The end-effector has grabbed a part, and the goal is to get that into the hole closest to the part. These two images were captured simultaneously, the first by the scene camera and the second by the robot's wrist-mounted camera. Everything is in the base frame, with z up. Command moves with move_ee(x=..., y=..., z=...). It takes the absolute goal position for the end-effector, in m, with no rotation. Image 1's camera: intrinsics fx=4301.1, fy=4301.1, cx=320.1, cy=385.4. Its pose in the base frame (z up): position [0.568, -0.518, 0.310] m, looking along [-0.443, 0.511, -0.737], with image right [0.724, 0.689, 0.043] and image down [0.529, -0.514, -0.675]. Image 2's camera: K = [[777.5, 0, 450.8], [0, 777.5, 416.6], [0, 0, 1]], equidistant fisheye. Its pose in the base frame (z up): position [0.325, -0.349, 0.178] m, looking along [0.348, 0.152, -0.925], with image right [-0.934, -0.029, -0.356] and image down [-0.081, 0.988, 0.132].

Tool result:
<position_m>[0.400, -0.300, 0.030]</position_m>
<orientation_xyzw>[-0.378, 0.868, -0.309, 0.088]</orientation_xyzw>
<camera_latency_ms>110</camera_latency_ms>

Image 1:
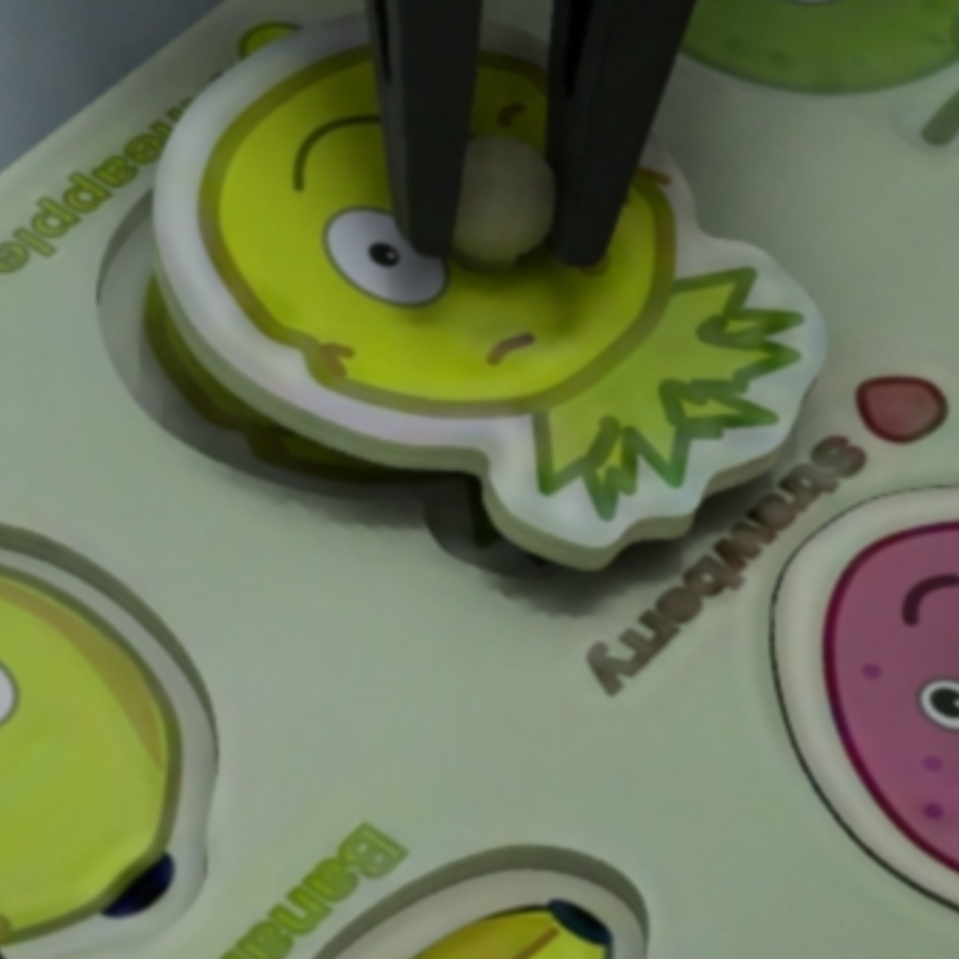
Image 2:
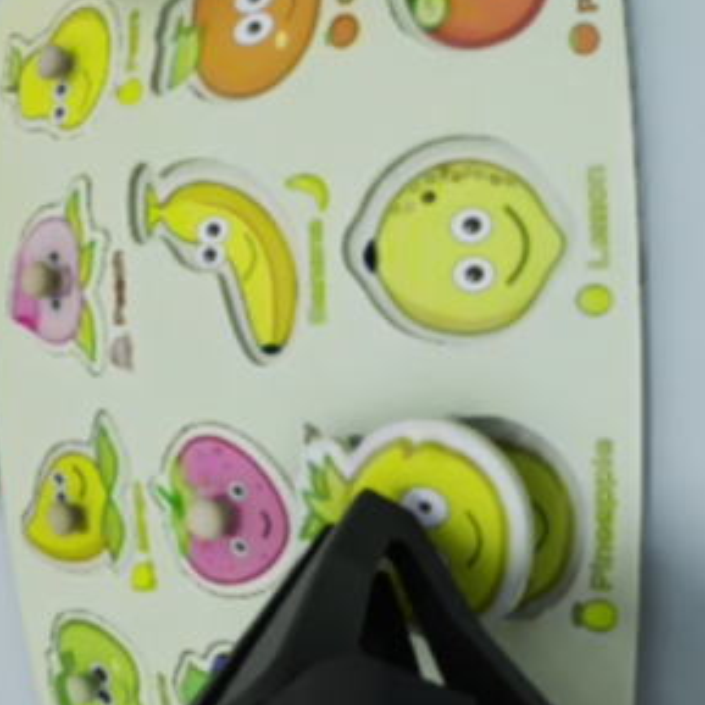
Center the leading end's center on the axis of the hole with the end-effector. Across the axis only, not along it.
move_ee(x=0.393, y=-0.299, z=0.030)
